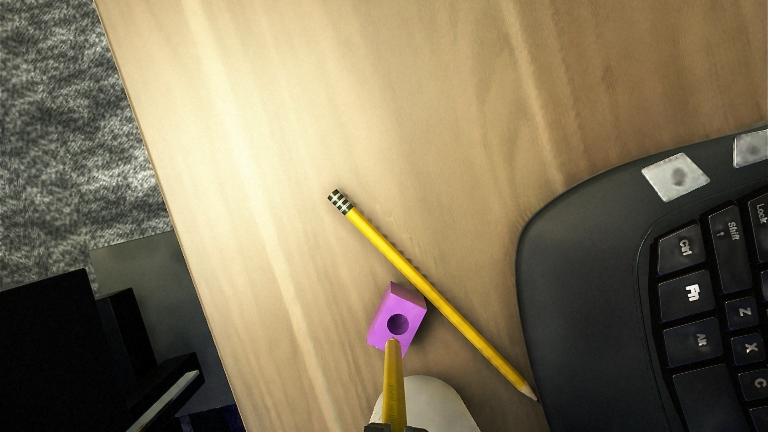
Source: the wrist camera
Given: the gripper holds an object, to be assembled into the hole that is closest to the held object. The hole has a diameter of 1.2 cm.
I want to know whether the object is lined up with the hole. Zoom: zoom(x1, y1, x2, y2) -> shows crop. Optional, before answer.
zoom(340, 270, 440, 370)
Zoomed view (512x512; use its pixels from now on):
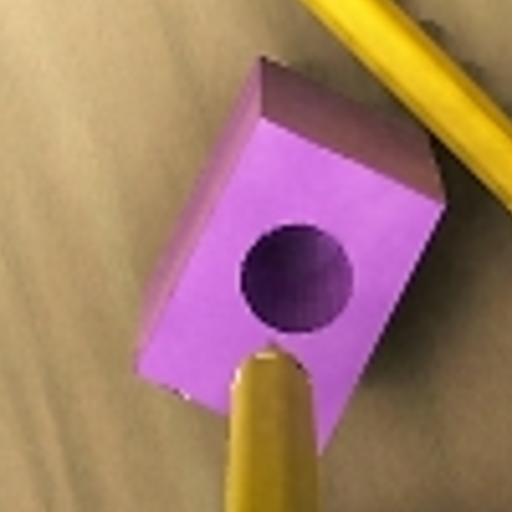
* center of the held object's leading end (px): x=272, y=343
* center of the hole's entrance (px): x=296, y=279
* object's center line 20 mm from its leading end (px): x=272, y=402
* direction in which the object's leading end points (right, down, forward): [0.02, 0.00, 1.00]
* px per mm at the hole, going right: 9.4
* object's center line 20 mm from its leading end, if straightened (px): x=273, y=420
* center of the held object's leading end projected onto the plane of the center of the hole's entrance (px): x=270, y=280
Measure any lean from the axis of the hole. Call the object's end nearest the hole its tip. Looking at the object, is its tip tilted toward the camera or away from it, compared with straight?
away
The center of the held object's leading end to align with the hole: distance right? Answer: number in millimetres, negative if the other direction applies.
2.8
